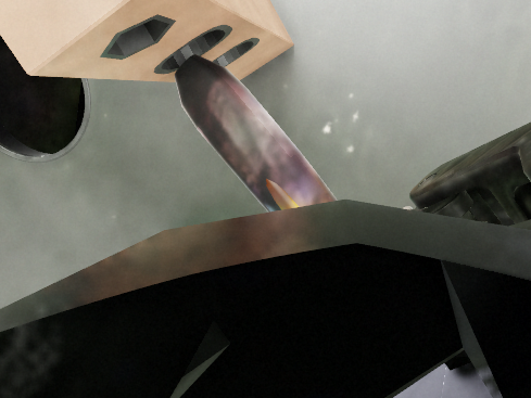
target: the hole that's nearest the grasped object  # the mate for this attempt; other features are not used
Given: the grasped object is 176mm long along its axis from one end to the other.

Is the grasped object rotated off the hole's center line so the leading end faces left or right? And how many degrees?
left, 7.4 degrees

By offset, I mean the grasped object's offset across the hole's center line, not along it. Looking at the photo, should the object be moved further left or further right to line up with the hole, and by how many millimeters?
Further right, 4.5 mm

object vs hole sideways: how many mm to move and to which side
4.5 mm, right
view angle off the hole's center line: 75.9 degrees
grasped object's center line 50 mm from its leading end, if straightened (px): (263, 193)
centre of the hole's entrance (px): (193, 50)
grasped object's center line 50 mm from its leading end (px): (278, 182)
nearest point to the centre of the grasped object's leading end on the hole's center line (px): (197, 56)

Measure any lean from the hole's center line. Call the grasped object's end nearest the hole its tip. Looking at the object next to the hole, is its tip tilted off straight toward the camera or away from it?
Its tip is tilted off away from the camera.

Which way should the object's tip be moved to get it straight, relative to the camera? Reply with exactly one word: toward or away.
toward
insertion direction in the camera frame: [-0.49, -0.84, -0.22]
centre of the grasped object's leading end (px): (187, 65)
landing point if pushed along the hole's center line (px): (183, 60)
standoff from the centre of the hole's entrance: 2.0 mm

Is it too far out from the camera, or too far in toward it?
Too far out from the camera, 4.4 mm.
